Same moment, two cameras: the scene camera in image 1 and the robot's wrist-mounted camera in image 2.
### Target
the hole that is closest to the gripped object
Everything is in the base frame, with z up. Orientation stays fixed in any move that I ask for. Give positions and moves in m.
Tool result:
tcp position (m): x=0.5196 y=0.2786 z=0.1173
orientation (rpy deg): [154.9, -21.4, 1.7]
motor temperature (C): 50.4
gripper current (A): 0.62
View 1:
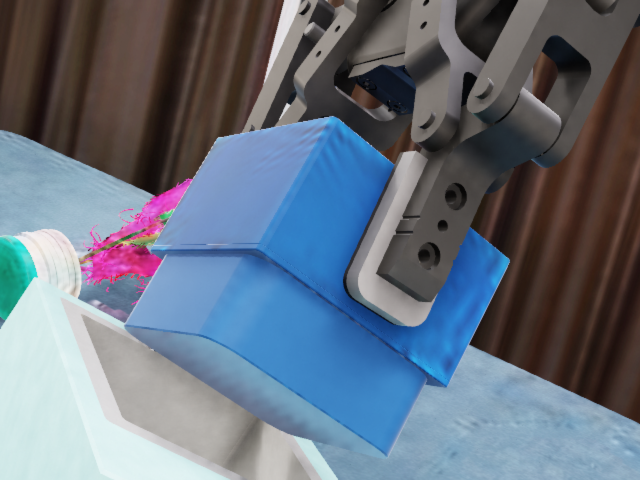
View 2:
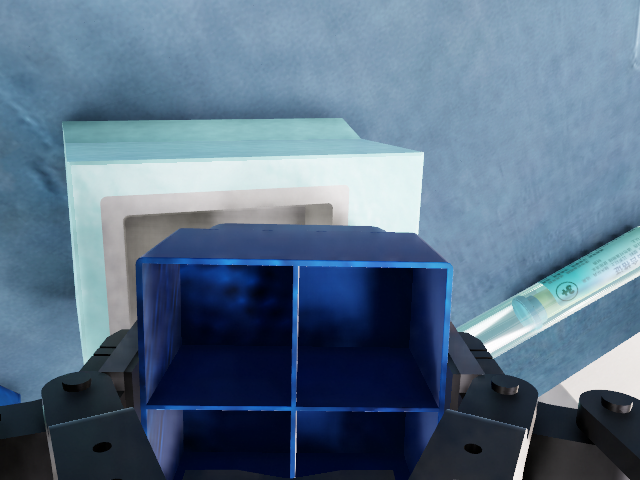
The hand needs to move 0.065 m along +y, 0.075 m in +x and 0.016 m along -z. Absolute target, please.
x=0.5946 y=0.3436 z=0.1013
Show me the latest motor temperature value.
50.4 C
